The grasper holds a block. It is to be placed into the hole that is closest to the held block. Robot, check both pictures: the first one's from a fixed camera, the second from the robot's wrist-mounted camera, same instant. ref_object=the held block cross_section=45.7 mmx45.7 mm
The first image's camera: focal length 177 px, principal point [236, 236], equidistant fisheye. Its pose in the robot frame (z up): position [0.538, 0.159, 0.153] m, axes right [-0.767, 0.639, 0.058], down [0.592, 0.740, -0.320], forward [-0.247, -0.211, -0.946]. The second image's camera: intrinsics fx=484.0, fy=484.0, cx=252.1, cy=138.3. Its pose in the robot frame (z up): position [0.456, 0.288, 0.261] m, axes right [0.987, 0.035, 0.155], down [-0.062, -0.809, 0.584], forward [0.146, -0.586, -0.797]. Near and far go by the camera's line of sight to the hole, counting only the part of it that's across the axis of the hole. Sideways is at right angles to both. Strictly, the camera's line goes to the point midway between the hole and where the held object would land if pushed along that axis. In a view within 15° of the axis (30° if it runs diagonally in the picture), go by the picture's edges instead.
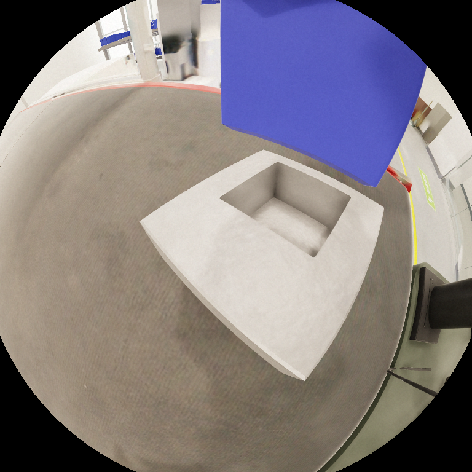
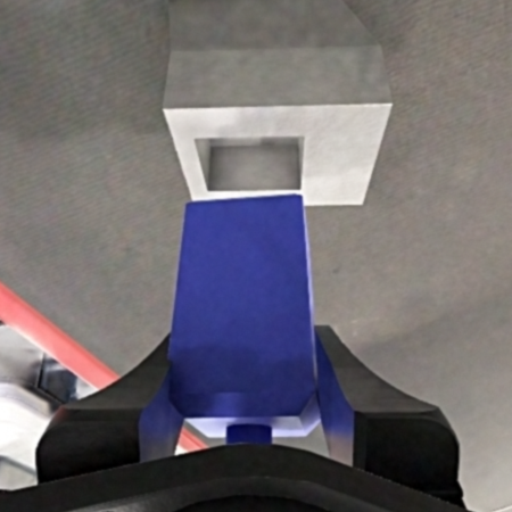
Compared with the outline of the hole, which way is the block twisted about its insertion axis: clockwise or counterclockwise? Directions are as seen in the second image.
It's twisted counterclockwise.
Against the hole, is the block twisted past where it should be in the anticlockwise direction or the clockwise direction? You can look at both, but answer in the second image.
anticlockwise
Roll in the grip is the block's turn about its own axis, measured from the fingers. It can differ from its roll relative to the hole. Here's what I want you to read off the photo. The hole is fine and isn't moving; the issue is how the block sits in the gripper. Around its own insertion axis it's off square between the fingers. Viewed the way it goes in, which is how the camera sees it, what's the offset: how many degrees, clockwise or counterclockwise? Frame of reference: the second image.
7 degrees counterclockwise
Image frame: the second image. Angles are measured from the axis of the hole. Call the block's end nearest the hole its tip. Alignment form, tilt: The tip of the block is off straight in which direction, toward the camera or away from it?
The tip is off straight by 5° away from the camera.
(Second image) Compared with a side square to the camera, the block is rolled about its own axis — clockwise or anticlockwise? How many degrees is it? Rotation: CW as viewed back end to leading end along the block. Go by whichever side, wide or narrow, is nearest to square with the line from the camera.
9° anticlockwise
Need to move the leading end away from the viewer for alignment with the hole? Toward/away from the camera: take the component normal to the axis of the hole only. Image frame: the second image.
yes
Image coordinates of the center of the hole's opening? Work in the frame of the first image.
[292, 195]
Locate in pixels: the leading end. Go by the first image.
[314, 133]
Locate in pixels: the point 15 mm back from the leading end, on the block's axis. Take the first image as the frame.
[324, 93]
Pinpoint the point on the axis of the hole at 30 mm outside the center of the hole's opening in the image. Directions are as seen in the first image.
[303, 132]
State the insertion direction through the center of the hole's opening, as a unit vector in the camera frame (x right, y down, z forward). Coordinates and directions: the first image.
[0.05, 0.63, 0.78]
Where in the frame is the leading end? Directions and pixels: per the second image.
[251, 223]
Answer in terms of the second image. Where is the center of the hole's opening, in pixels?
[251, 166]
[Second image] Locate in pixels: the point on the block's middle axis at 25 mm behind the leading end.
[251, 280]
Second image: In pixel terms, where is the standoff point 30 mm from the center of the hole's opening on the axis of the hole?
[251, 225]
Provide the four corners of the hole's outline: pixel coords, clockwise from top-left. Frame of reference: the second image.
[193, 138], [304, 135], [301, 189], [207, 191]
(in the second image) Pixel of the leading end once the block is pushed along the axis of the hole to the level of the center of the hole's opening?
[252, 160]
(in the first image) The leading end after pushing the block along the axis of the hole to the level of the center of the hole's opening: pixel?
[300, 200]
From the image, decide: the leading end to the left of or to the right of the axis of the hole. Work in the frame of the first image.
right
